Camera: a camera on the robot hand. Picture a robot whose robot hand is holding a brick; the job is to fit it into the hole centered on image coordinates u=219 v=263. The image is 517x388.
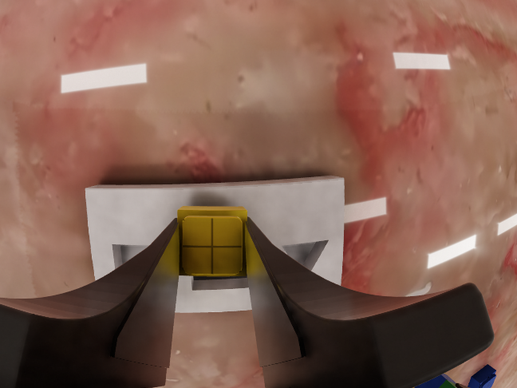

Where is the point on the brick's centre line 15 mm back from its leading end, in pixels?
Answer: (212, 242)
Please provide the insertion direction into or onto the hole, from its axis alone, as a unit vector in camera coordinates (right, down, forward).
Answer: [-0.03, 0.08, 1.00]
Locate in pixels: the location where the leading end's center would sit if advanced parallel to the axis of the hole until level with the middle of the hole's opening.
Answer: (212, 231)
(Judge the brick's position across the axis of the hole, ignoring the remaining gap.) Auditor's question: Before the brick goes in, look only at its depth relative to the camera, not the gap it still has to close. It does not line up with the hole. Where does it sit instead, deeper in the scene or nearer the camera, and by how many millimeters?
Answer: Nearer the camera, 19.4 mm
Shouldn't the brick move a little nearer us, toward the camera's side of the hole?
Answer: No
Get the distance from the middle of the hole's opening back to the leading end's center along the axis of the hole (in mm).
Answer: 8.7 mm
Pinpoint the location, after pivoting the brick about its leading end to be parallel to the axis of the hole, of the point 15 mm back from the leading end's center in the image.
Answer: (212, 245)
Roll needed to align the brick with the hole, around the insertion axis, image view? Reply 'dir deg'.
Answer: ccw 3
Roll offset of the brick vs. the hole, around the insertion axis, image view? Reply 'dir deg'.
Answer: cw 3
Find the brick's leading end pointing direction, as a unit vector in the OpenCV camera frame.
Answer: [-0.02, 0.17, 0.99]
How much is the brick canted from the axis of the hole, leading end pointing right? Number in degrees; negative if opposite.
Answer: 0
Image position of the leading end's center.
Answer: (212, 236)
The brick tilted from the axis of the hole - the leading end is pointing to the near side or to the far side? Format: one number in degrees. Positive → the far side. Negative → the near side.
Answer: 5
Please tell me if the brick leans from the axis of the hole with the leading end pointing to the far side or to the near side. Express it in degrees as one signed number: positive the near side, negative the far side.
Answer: -5
